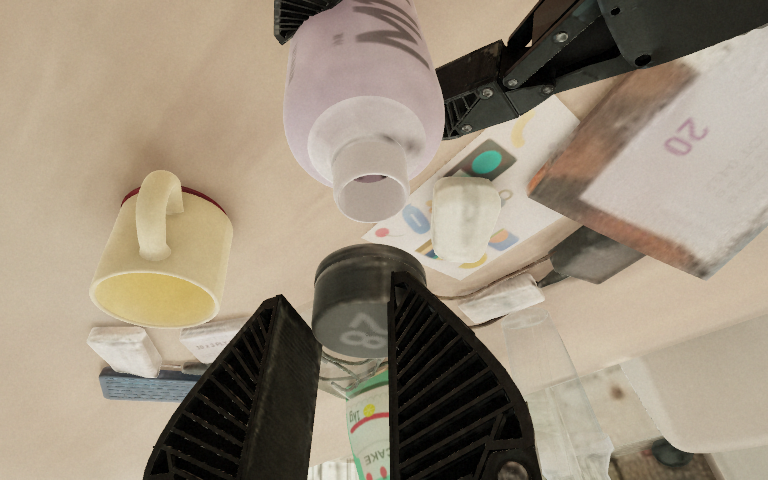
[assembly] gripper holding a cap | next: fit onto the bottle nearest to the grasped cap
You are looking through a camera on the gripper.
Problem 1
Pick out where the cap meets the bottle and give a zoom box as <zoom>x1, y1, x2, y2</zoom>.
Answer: <zoom>240, 150, 480, 390</zoom>
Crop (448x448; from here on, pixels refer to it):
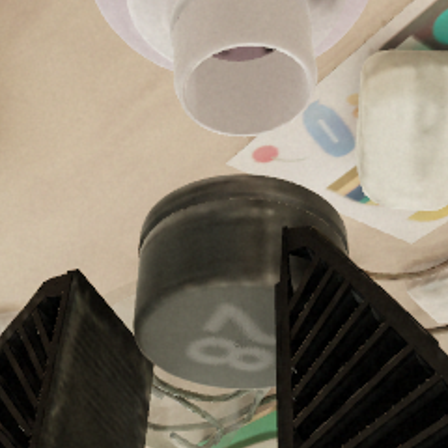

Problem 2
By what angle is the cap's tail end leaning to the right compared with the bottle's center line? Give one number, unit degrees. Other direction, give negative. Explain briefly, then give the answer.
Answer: Leading end at (244, 240)
10 mm back along its center line: (243, 297)
If it were straight, that would be at (248, 299)
The difference has a component of 5.5 px to the left
At about 7.1 px/mm, that's 5.5 / 7.1 = 0.8 mm
Its tail end leans asin(0.8 / 10) = 5° that way, so its leading end points to the right
So: -5

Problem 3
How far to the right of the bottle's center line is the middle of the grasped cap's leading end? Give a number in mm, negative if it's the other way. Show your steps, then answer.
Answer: Leading end at (244, 240), bottle at (247, 91)
Gap along the axis ≈ 31.0 mm
Pushed straight on, it lands at (232, 91)
Its miss has a component of 14.7 px to the left
Scale that way ≈ 5.72 px/mm
Offset = 14.7 / 5.72 = 2.6 mm
So: -2.6

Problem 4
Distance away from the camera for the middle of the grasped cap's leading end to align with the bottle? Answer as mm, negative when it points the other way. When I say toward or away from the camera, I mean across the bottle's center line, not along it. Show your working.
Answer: Leading end at (244, 240), bottle at (247, 91)
Gap along the axis ≈ 31.0 mm
Pushed straight on, it lands at (232, 91)
Its miss has a component of 1.4 px nearer to the camera
Scale that way ≈ 4.02 px/mm
Offset = 1.4 / 4.02 = 0.3 mm
So: 0.3

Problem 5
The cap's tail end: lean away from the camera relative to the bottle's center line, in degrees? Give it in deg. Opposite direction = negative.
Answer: -4

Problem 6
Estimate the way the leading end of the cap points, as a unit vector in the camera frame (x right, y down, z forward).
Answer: [-0.01, -0.74, 0.67]
